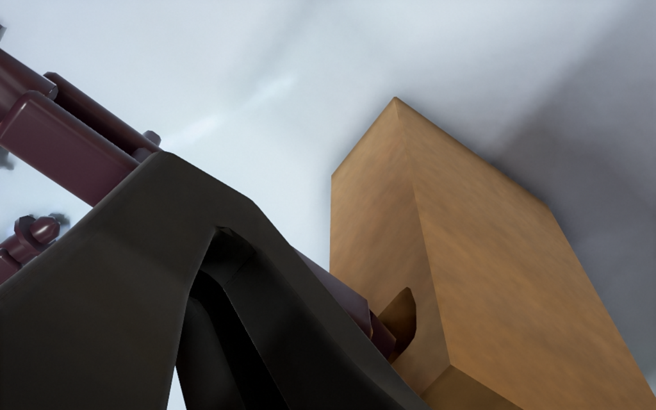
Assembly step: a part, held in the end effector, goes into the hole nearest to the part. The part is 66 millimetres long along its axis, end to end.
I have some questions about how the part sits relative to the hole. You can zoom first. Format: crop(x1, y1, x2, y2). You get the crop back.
crop(280, 220, 470, 410)
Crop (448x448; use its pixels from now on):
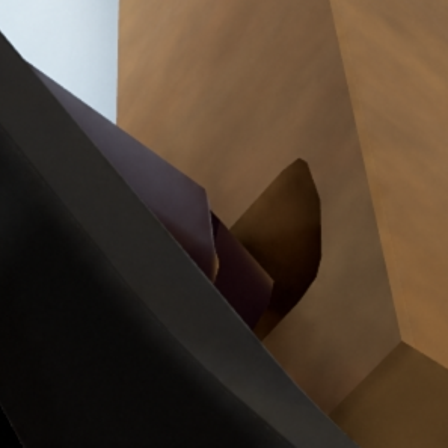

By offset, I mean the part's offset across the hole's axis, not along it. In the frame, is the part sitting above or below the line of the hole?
Below

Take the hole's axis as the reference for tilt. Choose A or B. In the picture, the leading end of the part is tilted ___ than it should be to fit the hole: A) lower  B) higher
A

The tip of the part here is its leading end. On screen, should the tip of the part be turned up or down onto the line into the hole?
up

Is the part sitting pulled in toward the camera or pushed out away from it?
Pulled in toward the camera, 1.6 mm.

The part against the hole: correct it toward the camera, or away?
away

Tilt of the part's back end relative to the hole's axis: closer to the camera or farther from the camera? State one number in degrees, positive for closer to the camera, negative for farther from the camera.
+5
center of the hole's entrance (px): (261, 263)
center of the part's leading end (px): (238, 313)
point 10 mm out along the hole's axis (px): (117, 173)
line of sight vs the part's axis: 62 deg
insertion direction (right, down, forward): [0.81, 0.53, 0.25]
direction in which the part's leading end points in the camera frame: [0.76, 0.57, 0.32]

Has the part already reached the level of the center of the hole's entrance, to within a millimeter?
yes
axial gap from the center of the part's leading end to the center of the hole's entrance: 0.4 mm
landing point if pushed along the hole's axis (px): (243, 316)
